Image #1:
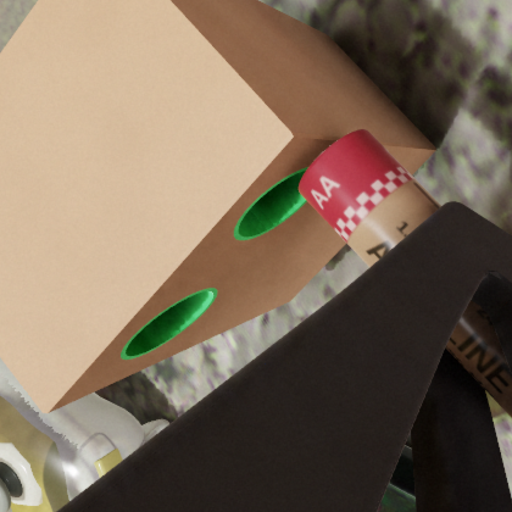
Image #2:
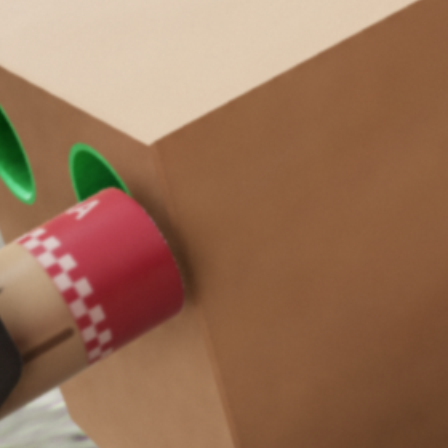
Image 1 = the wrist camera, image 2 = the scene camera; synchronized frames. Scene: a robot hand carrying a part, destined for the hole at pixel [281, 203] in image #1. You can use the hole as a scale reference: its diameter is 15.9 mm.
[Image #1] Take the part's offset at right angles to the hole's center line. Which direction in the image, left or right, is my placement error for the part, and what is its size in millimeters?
Right, 10.5 mm
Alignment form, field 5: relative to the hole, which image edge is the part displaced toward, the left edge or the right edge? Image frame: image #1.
Right edge
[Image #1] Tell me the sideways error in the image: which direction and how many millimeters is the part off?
Right, 10.5 mm
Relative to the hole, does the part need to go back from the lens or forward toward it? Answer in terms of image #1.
Back from the lens, 7.1 mm.
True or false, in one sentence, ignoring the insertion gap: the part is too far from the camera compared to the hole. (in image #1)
False, it is not too far from the camera.
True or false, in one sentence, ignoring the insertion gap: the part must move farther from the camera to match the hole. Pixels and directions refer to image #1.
True, it must move farther from the camera.
